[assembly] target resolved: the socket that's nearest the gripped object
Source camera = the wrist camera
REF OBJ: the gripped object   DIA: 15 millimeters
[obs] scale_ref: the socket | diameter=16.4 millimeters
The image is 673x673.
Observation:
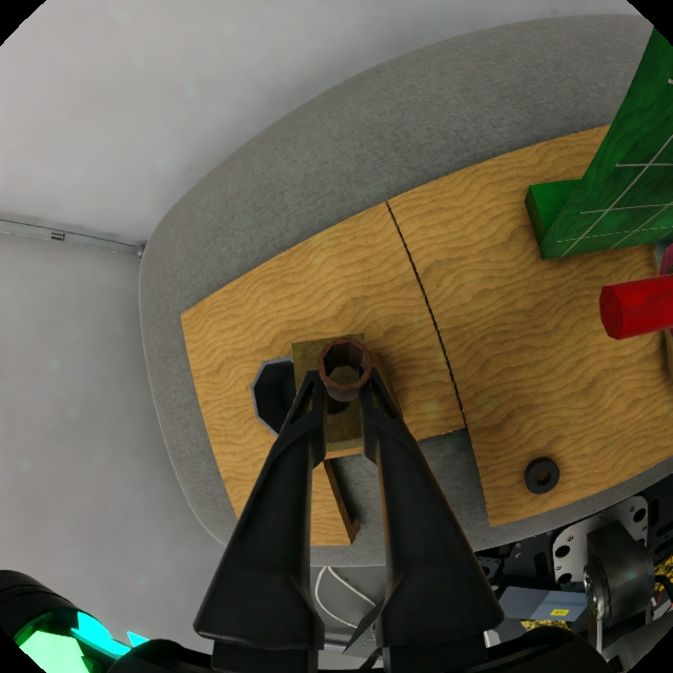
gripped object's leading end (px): (344, 381)
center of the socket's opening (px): (332, 396)
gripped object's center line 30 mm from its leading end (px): (344, 363)
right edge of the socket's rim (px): (351, 395)
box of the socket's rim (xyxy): [313, 378, 351, 414]
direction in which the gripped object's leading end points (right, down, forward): [0.02, 0.31, 0.95]
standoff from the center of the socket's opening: 21.1 mm
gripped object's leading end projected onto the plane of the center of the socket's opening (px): (343, 399)
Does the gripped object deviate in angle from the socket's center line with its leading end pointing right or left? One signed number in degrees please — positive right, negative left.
1
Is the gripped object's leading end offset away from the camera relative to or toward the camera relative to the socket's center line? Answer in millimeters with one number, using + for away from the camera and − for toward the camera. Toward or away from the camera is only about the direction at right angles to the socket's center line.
-1.6
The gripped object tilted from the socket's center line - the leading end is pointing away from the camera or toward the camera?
away
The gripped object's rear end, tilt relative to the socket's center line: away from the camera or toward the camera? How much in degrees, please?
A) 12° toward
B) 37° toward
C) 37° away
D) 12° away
A
